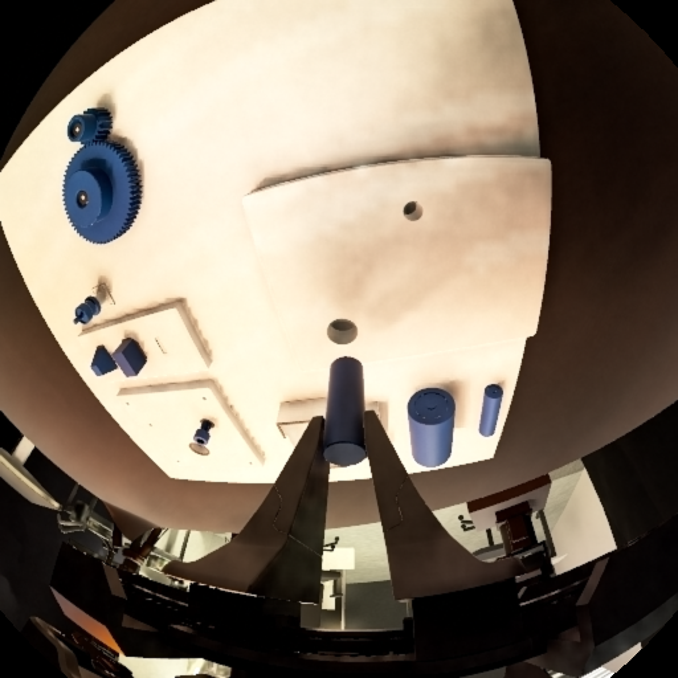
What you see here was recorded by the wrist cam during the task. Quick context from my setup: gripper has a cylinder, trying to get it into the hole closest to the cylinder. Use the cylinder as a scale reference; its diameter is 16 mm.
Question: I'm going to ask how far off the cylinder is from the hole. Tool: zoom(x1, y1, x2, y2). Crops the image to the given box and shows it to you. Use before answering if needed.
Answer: zoom(230, 260, 430, 460)
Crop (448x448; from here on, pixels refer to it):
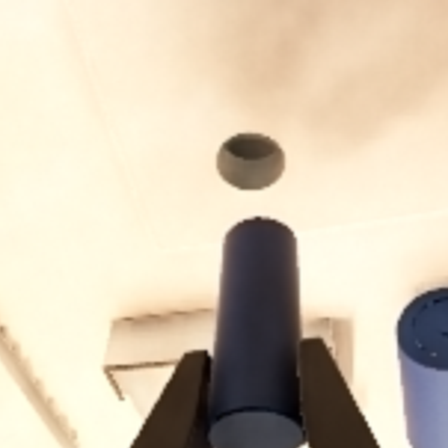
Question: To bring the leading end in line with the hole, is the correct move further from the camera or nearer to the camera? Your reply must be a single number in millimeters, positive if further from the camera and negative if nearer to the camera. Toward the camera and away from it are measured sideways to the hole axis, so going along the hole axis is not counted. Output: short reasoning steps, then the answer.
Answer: Leading end at (260, 245), hole at (250, 162)
Gap along the axis ≈ 26.2 mm
Pushed straight in, it lands at (260, 174)
Its miss has a component of 11.8 px further from the camera
Scale that way ≈ 3.39 px/mm
Offset = 11.8 / 3.39 = 3.5 mm
Answer: -3.5
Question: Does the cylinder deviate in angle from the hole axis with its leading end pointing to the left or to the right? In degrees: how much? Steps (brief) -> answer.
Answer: Leading end at (260, 245)
30 mm back along its center line: (258, 351)
If it were straight, that would be at (259, 354)
The difference has a component of 1.4 px to the left
At about 5.58 px/mm, that's 1.4 / 5.58 = 0.3 mm
Its back end leans asin(0.3 / 30) = 1° that way, so its leading end points to the right
Answer: 1° right
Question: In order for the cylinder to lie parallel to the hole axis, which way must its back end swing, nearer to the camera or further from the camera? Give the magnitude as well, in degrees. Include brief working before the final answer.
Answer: Leading end at (260, 245)
30 mm back along its center line: (258, 351)
If it were straight, that would be at (259, 354)
The difference has a component of 3.6 px nearer to the camera
At about 3.51 px/mm, that's 3.6 / 3.51 = 1.0 mm
Its back end leans asin(1.0 / 30) = 2° that way, so its leading end points further from the camera
Answer: 2° further
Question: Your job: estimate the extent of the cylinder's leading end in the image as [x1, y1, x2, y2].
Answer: [222, 215, 297, 273]
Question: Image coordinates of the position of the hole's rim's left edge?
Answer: (215, 162)
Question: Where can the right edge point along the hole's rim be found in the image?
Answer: (285, 163)
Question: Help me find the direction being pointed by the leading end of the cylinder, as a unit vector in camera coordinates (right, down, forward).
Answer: [0.03, -0.55, 0.83]
